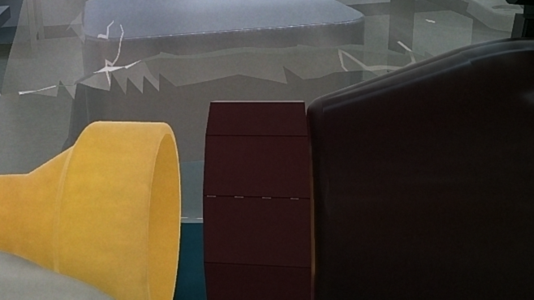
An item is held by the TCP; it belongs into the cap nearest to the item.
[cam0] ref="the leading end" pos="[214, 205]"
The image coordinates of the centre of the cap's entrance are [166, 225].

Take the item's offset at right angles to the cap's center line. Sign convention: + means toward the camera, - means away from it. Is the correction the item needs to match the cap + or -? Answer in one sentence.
The correction is -.
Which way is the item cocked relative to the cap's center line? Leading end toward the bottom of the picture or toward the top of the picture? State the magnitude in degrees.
1° down
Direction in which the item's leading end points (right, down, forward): [-0.97, 0.01, 0.23]
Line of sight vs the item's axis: 85°
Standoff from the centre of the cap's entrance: 12.1 mm
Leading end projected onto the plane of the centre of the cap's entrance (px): [145, 202]
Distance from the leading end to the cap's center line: 23.0 mm
